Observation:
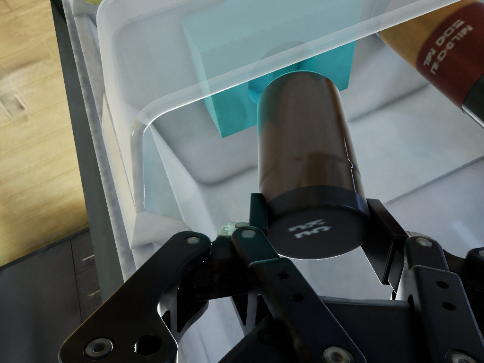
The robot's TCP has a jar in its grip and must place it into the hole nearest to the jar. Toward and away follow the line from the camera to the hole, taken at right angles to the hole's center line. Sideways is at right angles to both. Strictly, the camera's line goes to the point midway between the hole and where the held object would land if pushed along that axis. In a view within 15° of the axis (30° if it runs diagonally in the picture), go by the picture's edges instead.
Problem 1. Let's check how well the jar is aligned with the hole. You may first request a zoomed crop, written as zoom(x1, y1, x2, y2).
zoom(170, 10, 450, 290)
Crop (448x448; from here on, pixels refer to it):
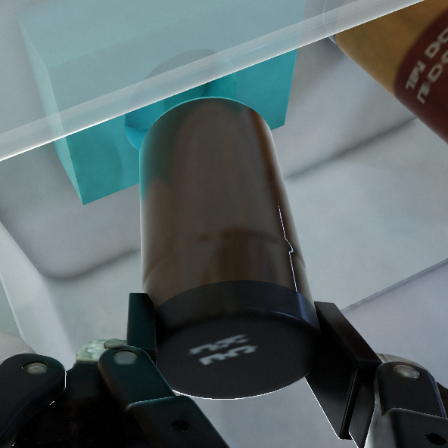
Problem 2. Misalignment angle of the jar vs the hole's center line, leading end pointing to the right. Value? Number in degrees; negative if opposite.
17
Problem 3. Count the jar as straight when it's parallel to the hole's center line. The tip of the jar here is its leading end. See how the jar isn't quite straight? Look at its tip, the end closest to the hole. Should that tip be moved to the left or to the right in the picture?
Left
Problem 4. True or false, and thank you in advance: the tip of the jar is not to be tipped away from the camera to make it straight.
True
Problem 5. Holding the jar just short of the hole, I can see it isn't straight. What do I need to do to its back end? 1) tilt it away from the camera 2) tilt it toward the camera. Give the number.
1
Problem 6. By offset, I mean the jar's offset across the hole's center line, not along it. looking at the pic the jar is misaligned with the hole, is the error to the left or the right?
to the left
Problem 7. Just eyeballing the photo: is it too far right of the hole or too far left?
It's too far left.
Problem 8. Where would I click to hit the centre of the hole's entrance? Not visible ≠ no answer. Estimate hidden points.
[181, 107]
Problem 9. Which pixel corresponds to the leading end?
[204, 147]
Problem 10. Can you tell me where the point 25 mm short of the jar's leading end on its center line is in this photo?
[210, 193]
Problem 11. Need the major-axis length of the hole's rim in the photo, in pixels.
129
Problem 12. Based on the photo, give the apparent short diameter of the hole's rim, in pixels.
86
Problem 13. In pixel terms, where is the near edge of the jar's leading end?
[176, 102]
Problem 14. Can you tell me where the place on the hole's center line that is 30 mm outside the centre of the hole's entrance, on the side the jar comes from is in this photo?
[217, 154]
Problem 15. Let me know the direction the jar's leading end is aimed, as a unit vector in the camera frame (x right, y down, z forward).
[0.01, -0.78, 0.62]
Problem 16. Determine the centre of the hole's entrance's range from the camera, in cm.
23.6 cm
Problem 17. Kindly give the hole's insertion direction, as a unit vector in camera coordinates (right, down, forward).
[-0.38, -0.75, 0.54]
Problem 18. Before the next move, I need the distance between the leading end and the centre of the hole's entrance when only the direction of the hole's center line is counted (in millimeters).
25
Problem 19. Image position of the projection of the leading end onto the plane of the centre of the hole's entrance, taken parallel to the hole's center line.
[175, 108]
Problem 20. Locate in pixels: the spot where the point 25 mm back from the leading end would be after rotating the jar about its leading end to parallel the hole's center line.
[237, 192]
